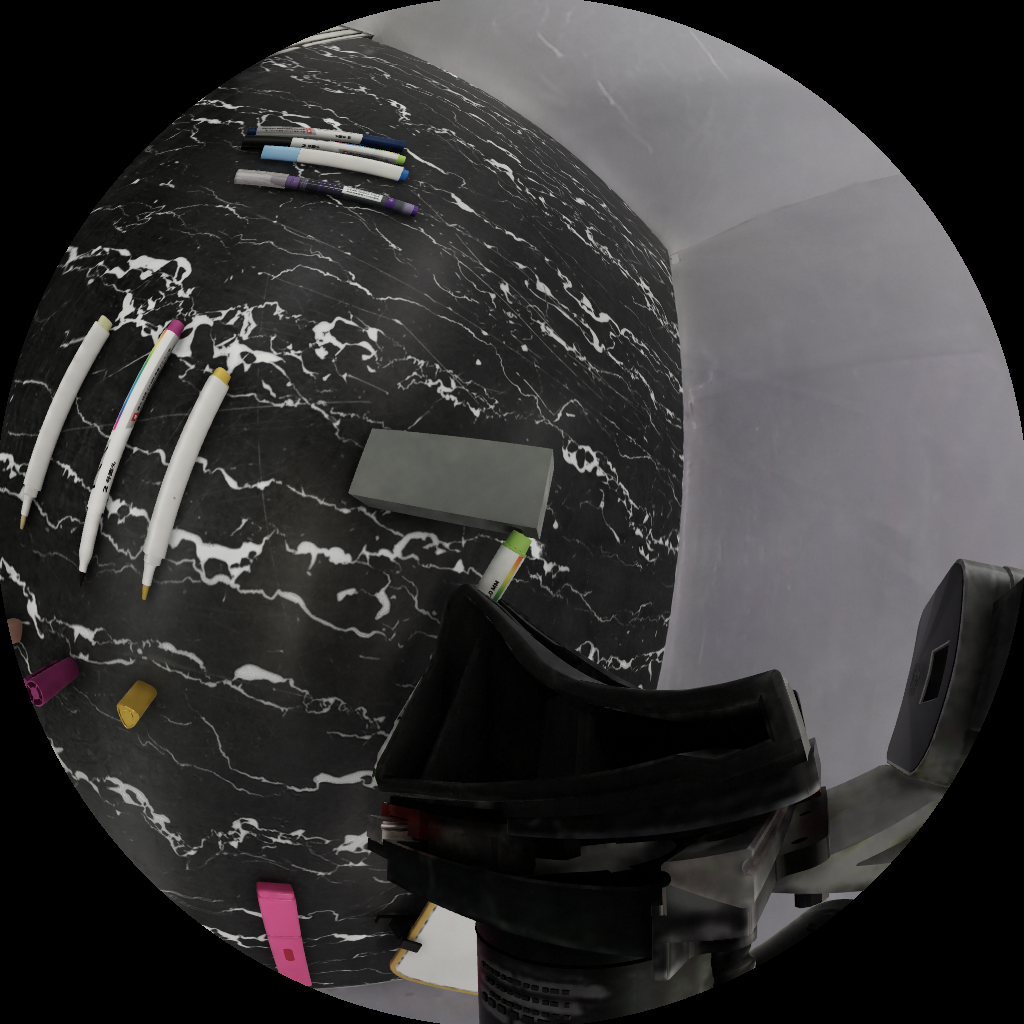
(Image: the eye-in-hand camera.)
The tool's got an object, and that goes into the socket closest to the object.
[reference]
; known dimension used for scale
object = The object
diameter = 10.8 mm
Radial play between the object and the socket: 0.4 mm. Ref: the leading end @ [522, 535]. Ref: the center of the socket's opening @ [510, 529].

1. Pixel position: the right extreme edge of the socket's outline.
[523, 532]
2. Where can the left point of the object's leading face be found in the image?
[513, 529]
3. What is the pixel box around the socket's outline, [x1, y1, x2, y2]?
[496, 524, 523, 533]
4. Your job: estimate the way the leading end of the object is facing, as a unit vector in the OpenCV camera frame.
[0.51, -0.85, 0.10]
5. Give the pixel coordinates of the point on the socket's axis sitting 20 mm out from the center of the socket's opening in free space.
[499, 575]
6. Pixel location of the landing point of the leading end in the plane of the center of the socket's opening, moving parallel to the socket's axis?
[524, 527]
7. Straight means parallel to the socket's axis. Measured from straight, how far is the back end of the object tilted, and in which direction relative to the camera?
9°, away from the camera
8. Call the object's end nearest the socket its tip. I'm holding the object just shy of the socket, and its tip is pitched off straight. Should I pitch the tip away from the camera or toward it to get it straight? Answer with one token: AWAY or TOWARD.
AWAY
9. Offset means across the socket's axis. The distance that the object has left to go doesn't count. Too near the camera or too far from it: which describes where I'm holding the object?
Too near the camera.
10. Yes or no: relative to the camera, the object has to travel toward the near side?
No
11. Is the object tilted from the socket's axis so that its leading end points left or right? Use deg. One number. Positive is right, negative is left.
+18
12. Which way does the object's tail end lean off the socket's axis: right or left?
Left
